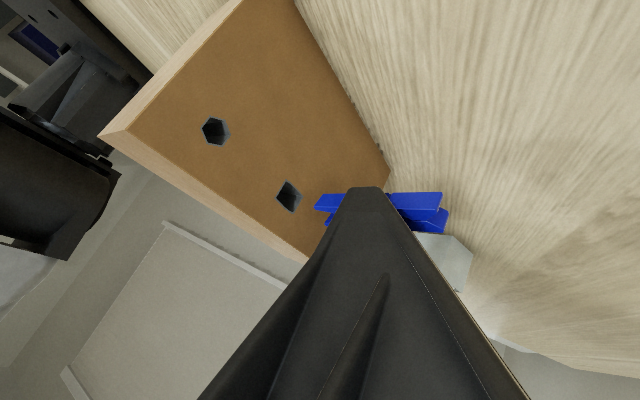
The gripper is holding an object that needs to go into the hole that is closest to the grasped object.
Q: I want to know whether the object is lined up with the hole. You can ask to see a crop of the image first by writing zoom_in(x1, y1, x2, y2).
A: zoom_in(200, 110, 420, 330)
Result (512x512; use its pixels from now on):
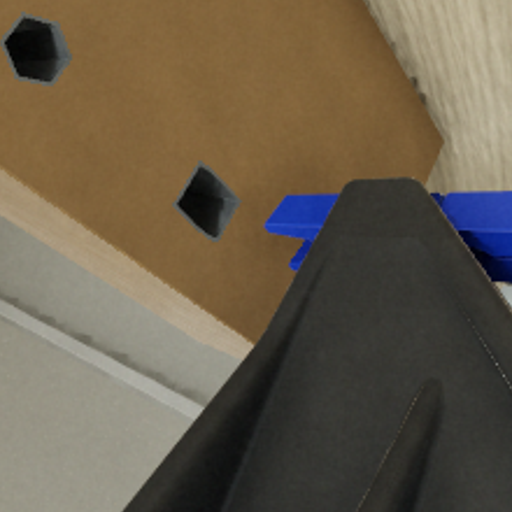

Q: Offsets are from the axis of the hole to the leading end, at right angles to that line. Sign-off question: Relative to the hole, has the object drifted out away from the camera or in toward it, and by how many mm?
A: Out away from the camera, 3 mm

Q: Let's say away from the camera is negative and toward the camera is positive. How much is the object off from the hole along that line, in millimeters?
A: -3 mm

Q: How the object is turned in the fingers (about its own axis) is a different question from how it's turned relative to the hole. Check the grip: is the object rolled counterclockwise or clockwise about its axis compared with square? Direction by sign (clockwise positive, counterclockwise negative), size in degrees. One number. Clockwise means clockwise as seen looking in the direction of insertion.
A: 17

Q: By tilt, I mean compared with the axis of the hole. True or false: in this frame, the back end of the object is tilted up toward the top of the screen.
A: True

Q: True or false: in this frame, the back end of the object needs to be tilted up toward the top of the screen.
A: False

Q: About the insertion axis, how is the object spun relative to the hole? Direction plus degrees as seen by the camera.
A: CW 17°

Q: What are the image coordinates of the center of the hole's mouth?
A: [208, 203]

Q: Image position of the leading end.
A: [288, 232]

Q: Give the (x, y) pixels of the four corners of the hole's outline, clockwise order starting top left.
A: [201, 163], [238, 199], [215, 240], [175, 207]

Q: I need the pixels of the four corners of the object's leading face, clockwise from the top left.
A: [285, 194], [311, 240], [290, 271], [261, 224]

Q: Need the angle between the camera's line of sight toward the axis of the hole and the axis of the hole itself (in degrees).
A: 41°

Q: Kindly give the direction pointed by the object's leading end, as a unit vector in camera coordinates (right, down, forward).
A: [-0.75, 0.01, 0.67]

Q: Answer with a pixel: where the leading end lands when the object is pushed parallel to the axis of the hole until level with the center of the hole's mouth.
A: [219, 218]

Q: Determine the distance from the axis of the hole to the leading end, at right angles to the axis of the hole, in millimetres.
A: 4 mm
